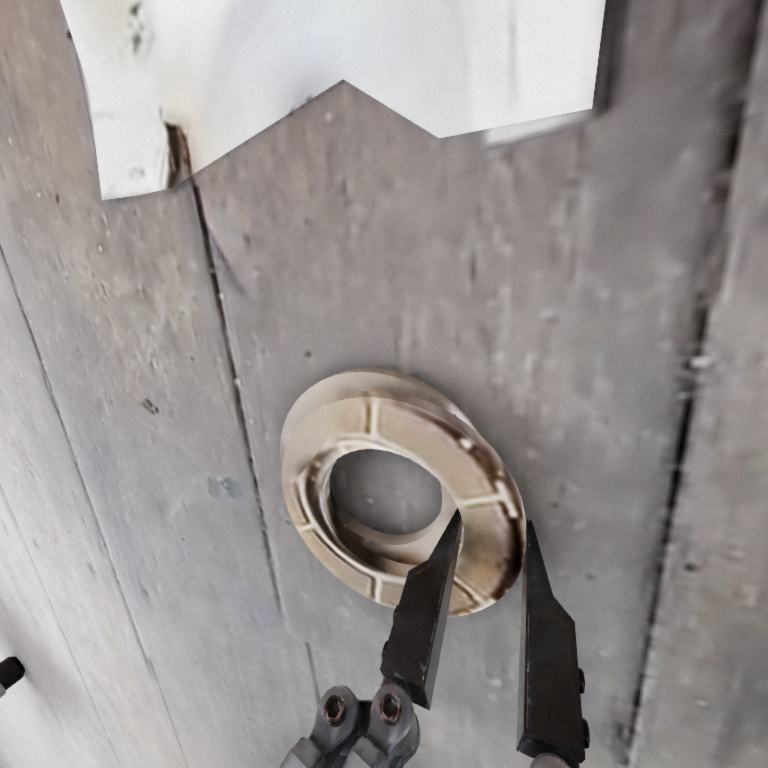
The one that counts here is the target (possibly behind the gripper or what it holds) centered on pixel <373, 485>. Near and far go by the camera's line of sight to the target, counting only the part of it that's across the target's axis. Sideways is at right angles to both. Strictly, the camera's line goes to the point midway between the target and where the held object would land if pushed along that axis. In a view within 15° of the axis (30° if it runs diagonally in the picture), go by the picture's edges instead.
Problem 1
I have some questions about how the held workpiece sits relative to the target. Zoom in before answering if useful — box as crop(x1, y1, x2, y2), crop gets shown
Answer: crop(200, 250, 650, 700)
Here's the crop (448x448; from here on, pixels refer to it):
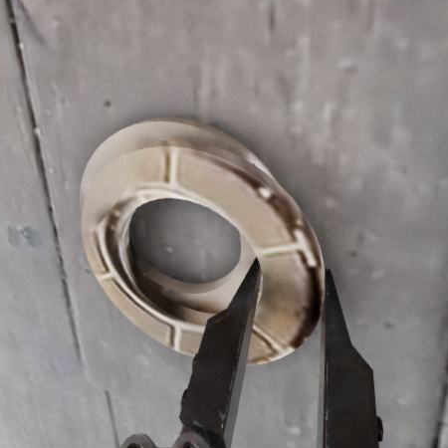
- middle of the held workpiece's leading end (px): [191, 254]
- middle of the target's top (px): [172, 234]
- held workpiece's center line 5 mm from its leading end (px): [187, 262]
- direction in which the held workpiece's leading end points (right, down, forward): [0.38, -0.32, 0.87]
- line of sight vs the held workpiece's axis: 45°
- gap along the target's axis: 4.9 mm
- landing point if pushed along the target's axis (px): [195, 248]

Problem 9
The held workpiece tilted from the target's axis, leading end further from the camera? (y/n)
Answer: no

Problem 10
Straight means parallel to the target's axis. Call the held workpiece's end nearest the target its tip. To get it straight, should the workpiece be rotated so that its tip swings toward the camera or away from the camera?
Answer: Away from the camera

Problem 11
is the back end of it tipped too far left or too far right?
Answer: right

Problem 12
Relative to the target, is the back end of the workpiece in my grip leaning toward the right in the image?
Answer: Yes
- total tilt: 3°
